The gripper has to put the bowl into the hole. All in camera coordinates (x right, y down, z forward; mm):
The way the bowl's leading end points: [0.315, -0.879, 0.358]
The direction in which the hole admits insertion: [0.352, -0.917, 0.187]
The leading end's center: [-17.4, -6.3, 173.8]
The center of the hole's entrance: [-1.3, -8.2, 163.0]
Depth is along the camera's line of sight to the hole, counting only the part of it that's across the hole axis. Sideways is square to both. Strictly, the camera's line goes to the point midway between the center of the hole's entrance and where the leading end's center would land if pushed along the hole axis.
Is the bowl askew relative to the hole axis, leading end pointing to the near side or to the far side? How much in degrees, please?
10.2 deg to the far side

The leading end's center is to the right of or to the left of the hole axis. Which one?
Left

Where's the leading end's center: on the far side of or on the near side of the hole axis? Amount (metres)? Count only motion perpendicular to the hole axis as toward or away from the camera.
0.0130 m to the far side
